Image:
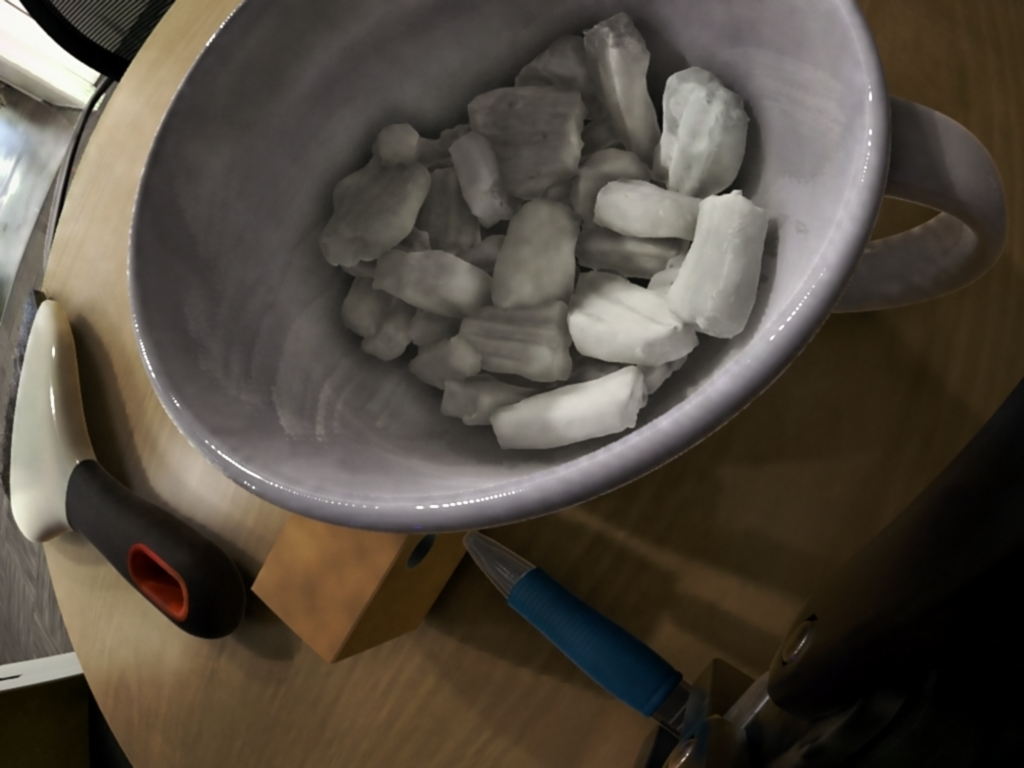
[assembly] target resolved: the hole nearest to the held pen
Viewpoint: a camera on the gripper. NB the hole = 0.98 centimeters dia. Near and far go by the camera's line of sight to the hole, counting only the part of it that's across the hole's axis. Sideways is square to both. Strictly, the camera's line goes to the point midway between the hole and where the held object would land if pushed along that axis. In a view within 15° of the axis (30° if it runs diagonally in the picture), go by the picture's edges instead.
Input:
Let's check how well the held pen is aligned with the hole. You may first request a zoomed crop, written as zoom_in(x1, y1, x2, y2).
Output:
zoom_in(350, 460, 610, 720)
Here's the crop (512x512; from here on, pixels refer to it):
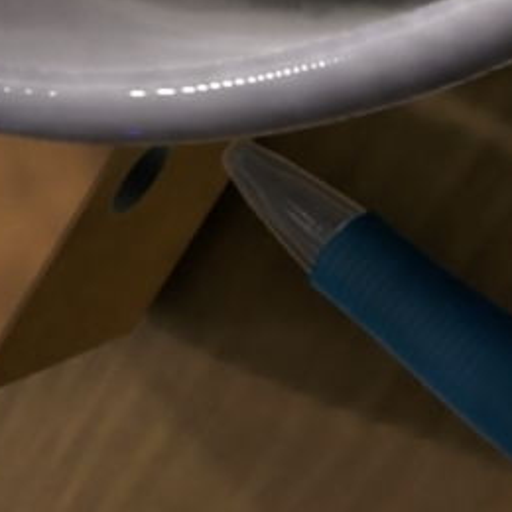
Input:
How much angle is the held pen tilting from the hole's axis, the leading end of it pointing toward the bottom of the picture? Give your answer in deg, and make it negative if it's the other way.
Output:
-8
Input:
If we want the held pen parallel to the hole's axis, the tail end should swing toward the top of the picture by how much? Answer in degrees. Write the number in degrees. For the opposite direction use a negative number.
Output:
8
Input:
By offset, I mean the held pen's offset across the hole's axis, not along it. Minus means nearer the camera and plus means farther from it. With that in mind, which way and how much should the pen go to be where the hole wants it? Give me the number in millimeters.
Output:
-5 mm
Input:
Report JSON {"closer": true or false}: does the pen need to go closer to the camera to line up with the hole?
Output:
{"closer": true}
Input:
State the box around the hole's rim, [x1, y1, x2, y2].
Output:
[112, 141, 169, 214]
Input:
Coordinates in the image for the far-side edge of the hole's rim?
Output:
[152, 184]
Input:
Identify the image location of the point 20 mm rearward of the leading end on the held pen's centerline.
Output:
[362, 265]
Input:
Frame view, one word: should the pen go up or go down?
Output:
down
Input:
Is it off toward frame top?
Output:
Yes
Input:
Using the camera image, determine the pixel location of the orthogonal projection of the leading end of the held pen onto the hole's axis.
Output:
[181, 206]
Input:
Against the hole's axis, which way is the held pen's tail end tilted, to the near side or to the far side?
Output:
near side
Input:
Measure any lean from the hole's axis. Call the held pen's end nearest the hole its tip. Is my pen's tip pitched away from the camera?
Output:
Yes.
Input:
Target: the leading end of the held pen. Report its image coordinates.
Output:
[233, 151]
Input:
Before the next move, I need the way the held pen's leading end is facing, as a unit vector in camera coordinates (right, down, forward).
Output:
[-0.70, -0.45, 0.55]
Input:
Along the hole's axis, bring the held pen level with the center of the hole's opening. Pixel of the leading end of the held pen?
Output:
[195, 124]
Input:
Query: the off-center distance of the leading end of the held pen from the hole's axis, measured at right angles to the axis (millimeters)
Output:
10
